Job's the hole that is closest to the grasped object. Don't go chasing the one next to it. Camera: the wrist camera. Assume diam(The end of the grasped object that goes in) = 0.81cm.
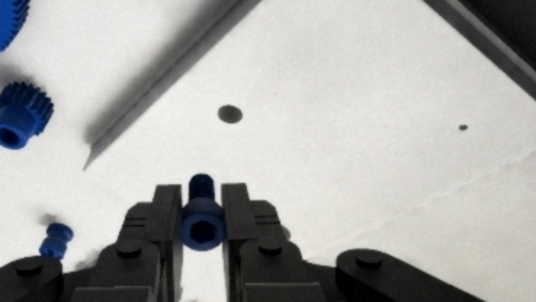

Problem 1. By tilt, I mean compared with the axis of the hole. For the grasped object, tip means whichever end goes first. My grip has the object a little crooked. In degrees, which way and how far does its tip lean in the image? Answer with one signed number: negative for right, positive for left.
7°
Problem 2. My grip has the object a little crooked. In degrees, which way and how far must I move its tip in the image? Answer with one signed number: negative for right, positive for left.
-7°
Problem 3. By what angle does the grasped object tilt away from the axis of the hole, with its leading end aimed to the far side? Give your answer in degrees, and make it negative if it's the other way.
26
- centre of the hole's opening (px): [229, 114]
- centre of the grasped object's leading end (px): [201, 184]
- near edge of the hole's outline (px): [231, 105]
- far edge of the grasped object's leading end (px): [199, 195]
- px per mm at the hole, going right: 2.8
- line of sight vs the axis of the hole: 45 deg
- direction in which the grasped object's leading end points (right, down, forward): [-0.02, -0.32, 0.95]
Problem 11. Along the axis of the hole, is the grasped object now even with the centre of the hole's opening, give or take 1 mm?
no
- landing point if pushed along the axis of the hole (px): [217, 113]
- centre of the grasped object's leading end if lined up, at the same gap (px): [214, 186]
